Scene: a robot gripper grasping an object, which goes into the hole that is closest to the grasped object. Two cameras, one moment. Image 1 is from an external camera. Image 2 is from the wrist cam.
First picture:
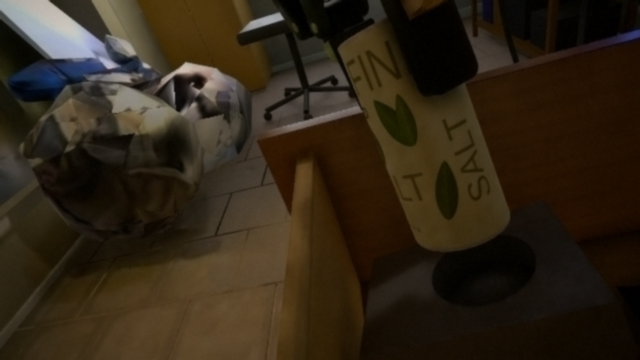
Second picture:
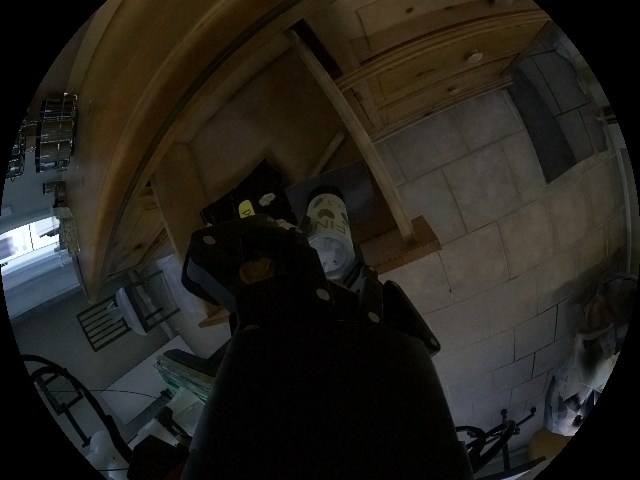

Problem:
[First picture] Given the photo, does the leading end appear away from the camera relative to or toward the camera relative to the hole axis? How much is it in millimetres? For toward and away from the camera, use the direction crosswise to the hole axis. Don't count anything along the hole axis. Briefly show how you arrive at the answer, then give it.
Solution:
Leading end at [461, 228], hole at [479, 267]
Gap along the axis ≈ 20.2 mm
Pushed straight in, it lands at [479, 262]
Its miss has a component of 4.0 px away from the camera
Scale that way ≈ 1.47 px/mm
Offset = 4.0 / 1.47 = 2.7 mm
Final answer: away, 2.7 mm
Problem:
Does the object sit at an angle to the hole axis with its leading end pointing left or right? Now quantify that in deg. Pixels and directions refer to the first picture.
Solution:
left, 6°
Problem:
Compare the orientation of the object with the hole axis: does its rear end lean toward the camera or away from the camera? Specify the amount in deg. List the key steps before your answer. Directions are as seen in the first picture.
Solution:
Leading end at [461, 228]
50 mm back along its center line: [421, 123]
If it were straight, that would be at [410, 131]
The difference has a component of 3.4 px away from the camera
At about 0.65 px/mm, that's 3.4 / 0.65 = 5.2 mm
Its rear end leans asin(5.2 / 50) = 6° that way, so its leading end points toward the camera
Final answer: away, 6°
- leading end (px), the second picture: [326, 210]
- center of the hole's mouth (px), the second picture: [325, 204]
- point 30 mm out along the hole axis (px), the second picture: [326, 210]
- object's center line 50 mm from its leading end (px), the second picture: [326, 231]
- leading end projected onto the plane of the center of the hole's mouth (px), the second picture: [326, 207]
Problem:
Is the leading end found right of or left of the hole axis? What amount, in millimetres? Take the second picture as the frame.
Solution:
right, 0.6 mm
